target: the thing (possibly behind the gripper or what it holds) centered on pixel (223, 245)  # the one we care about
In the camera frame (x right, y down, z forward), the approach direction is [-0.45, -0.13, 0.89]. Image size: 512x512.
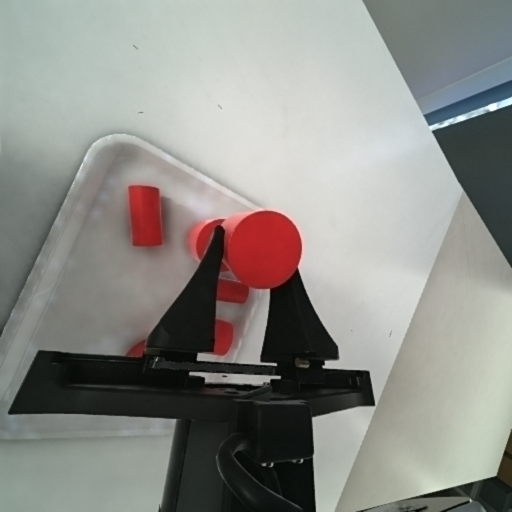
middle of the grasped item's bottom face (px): (244, 242)
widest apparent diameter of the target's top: 54 px
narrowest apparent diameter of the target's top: 51 px
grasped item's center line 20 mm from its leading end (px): (251, 245)
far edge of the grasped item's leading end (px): (270, 248)
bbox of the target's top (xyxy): [196, 218, 247, 272]
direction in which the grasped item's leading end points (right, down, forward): [-0.31, -0.16, 0.94]
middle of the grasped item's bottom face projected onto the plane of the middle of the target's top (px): (235, 240)
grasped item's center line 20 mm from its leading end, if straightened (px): (255, 244)
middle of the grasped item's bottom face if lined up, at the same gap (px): (231, 248)
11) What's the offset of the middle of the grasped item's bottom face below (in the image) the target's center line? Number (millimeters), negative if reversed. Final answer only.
-6.5
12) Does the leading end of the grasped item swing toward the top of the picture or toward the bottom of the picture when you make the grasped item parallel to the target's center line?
down
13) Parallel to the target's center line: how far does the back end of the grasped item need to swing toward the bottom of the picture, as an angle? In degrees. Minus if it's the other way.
-4
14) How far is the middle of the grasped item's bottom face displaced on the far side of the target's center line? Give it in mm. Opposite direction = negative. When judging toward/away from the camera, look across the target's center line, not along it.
+9.5
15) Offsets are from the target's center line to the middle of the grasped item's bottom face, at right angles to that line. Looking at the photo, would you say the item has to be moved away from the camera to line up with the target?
No
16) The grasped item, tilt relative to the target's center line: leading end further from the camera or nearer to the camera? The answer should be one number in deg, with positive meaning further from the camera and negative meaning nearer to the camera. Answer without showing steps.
+8
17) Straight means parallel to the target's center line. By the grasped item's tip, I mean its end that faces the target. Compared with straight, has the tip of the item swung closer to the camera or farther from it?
farther
